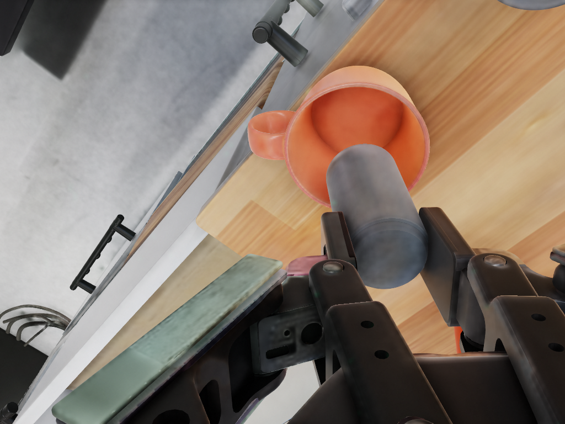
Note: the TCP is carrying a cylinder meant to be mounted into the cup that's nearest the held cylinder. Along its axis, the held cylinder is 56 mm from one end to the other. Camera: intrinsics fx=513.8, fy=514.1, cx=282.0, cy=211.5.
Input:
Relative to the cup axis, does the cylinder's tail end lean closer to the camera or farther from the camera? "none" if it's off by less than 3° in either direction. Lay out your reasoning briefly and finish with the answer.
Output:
Leading end at (361,175)
50 mm back along its center line: (385,251)
If it were straight, that would be at (359,253)
The difference has a component of 2.2 px closer to the camera
At about 2.51 px/mm, that's 2.2 / 2.51 = 0.9 mm
Its tail end leans asin(0.9 / 50) = 1° that way, so its leading end points farther from the camera
Answer: none
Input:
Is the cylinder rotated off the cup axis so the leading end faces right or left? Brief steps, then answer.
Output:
Leading end at (361,175)
50 mm back along its center line: (385,251)
If it were straight, that would be at (359,253)
The difference has a component of 25.4 px right
At about 3.22 px/mm, that's 25.4 / 3.22 = 7.9 mm
Its tail end leans asin(7.9 / 50) = 9° that way, so its leading end points left
Answer: Left
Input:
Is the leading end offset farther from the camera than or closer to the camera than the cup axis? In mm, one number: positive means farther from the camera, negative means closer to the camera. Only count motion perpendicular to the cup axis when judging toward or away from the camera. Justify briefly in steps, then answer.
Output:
Leading end at (361,175), cup at (355,152)
Gap along the axis ≈ 7.4 mm
Pushed straight in, it lands at (361,166)
Its miss has a component of 13.8 px farther from the camera
Scale that way ≈ 2.2 px/mm
Offset = 13.8 / 2.2 = 6.3 mm
Answer: 6.3
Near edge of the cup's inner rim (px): (356,87)
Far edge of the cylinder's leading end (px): (360,205)
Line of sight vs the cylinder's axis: 30°
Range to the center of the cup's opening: 21.0 cm
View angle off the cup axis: 27°
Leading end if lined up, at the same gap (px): (354,161)
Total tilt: 9°
